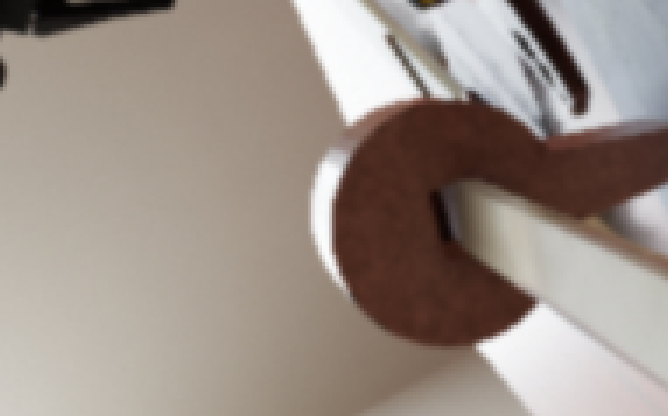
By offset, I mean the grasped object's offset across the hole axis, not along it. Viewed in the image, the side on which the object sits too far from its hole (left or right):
Right
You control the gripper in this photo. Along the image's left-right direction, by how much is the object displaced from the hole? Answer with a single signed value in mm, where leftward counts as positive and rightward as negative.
-4.0 mm
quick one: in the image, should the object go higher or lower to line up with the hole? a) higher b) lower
b
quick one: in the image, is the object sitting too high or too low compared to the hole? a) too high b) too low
a
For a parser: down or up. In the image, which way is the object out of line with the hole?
up
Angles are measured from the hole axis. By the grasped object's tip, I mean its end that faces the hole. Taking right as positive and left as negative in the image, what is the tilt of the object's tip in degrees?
2°
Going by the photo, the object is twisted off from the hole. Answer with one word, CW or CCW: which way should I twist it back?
CCW
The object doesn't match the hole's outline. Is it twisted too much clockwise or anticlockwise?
clockwise
